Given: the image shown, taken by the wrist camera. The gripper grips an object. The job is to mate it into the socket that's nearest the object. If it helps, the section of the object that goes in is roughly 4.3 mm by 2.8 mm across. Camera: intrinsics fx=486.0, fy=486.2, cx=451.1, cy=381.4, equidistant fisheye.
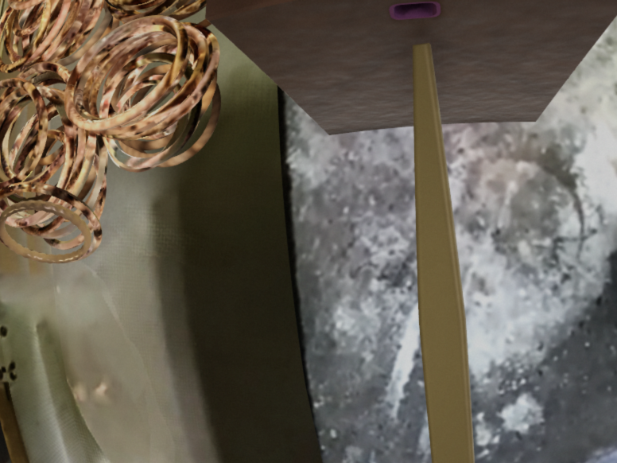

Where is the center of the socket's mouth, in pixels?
(415, 10)
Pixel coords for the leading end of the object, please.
(421, 44)
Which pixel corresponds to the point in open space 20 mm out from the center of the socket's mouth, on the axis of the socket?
(423, 150)
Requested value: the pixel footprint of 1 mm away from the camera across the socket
3.4
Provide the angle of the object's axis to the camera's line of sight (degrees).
74°
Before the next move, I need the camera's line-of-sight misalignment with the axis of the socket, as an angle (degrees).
61°
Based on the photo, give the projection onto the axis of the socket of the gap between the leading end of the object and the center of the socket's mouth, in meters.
0.0018 m
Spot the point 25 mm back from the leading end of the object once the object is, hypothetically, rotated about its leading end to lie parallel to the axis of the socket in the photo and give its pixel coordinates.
(431, 208)
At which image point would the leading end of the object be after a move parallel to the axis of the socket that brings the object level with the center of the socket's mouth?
(421, 34)
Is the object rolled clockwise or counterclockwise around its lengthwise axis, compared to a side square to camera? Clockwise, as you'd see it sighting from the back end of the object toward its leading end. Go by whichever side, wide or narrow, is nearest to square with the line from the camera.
counterclockwise
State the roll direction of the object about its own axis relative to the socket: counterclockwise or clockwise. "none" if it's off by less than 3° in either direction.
counterclockwise
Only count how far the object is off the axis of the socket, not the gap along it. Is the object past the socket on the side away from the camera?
Yes
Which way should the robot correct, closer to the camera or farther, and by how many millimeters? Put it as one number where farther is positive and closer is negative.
-7.9 mm
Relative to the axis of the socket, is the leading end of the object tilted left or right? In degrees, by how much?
left, 1°
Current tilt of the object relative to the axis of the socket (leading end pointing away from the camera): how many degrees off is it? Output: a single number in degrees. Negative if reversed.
-8
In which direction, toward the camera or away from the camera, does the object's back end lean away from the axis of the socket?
away
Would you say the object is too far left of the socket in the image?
No
